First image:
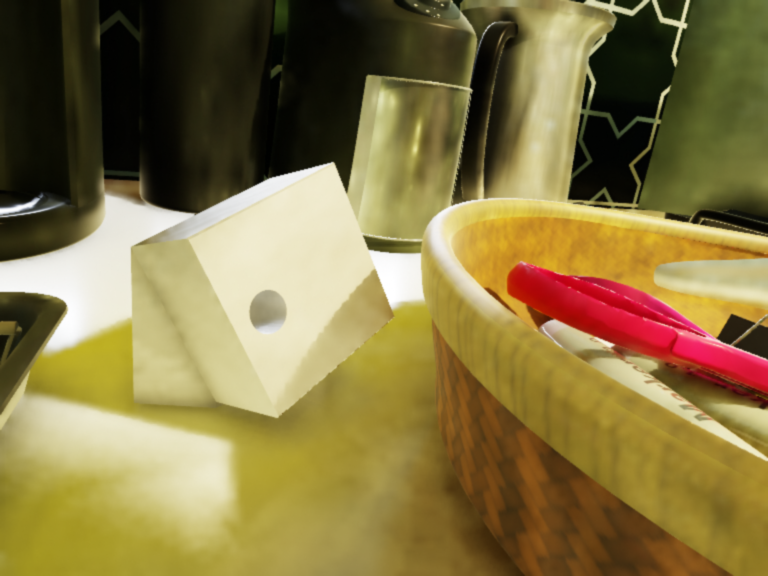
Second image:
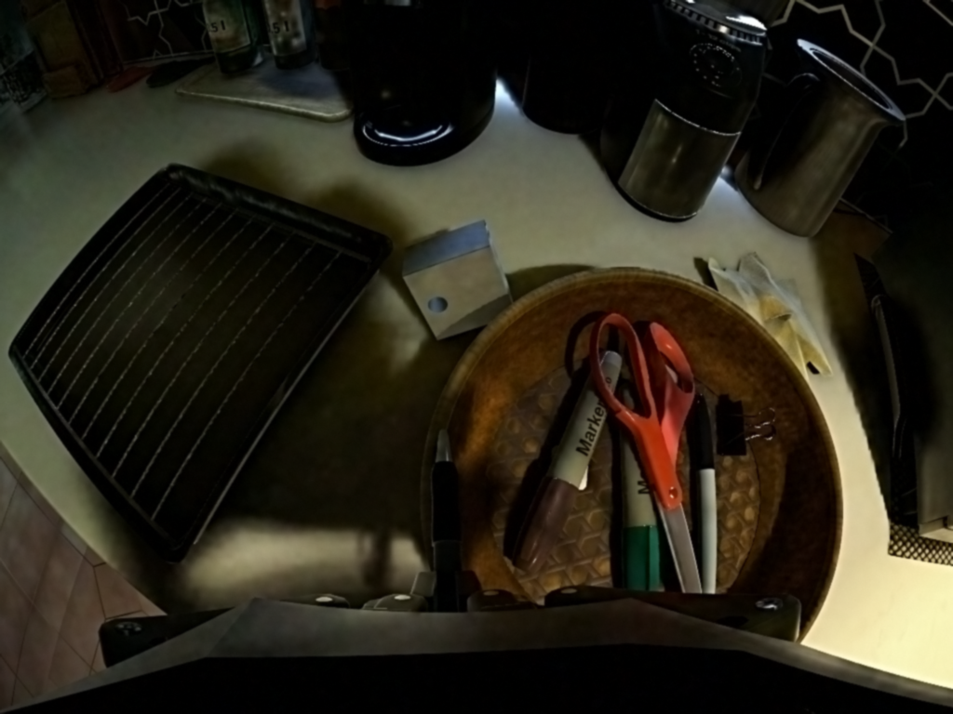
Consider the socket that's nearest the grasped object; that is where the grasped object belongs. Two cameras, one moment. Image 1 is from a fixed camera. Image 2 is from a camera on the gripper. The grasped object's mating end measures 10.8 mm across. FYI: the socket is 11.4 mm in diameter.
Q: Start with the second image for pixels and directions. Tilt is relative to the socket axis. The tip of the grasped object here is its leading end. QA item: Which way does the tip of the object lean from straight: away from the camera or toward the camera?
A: The tip leans 6° toward the camera.
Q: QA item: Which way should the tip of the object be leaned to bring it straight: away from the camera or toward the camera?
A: The tip should be leaned 6° away from the camera.
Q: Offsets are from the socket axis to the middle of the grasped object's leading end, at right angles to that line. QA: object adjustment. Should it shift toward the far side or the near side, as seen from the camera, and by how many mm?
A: Far side, 7 mm
